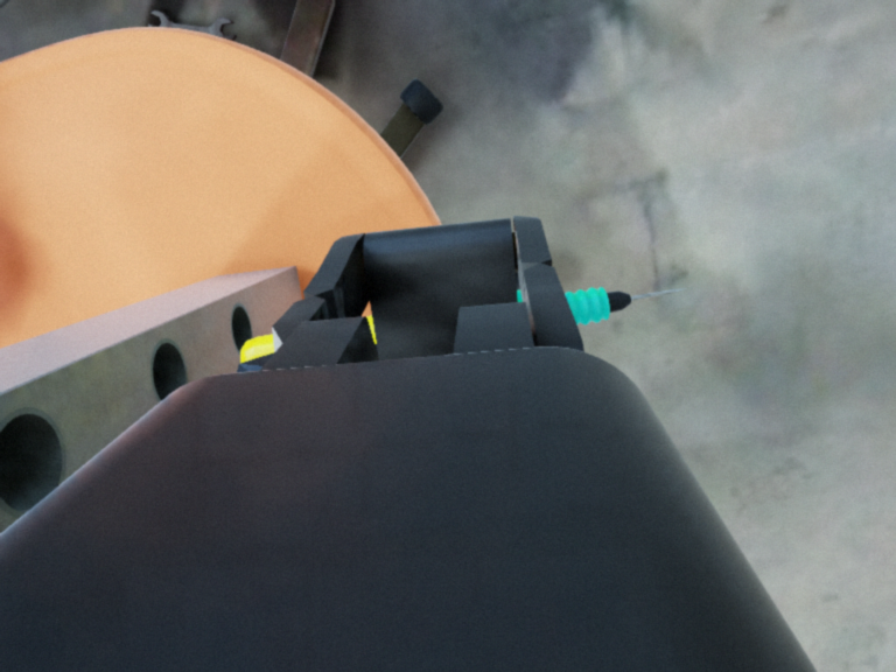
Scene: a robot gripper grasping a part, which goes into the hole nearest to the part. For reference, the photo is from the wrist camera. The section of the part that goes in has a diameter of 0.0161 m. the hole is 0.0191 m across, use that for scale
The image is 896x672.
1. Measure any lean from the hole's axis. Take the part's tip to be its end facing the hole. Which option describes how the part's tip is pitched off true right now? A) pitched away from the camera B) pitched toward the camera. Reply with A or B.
B
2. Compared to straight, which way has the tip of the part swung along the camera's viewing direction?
Toward the camera
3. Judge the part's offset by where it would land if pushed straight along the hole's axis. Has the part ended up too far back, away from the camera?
No
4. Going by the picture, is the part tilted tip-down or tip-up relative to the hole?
tip-down
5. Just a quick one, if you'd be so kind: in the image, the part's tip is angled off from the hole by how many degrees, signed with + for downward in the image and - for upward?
+3.5°
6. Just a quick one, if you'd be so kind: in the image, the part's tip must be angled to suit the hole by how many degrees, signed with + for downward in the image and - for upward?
-3.5°
